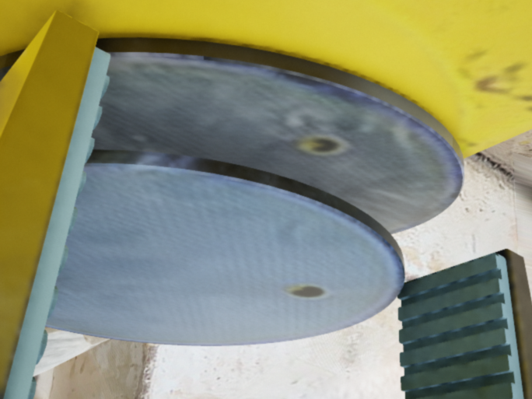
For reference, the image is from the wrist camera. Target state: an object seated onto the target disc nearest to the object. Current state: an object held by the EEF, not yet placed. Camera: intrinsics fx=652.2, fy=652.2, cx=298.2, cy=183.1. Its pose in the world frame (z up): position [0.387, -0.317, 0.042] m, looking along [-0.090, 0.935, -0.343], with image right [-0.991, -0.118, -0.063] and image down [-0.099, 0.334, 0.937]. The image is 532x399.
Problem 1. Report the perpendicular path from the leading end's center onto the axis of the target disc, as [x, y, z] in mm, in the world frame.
[-6.9, -10.8, 0.0]

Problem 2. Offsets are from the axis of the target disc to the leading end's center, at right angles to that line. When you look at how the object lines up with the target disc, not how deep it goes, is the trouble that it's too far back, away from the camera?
Yes

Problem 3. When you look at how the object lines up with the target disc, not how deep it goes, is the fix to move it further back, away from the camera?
No

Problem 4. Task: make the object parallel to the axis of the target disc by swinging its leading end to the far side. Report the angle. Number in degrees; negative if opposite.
-9

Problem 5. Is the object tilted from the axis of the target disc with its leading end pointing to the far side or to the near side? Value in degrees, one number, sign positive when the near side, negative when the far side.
-9

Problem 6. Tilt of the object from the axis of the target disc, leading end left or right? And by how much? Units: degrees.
1° left

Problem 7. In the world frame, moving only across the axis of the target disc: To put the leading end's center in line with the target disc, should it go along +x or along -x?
-x

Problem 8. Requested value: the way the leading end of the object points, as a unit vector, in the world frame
[0.02, 0.15, -0.99]

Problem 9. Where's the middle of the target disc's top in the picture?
(212, 184)

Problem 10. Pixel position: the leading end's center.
(167, 272)

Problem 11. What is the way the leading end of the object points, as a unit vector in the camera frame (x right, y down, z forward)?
[0.02, -0.88, 0.48]

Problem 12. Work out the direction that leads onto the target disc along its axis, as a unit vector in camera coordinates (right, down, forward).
[0.06, -0.94, 0.34]

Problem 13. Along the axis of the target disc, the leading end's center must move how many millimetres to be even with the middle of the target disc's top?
14.5 mm

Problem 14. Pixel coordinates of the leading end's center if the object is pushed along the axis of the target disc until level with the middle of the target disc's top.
(176, 199)

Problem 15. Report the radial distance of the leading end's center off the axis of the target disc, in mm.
12.9
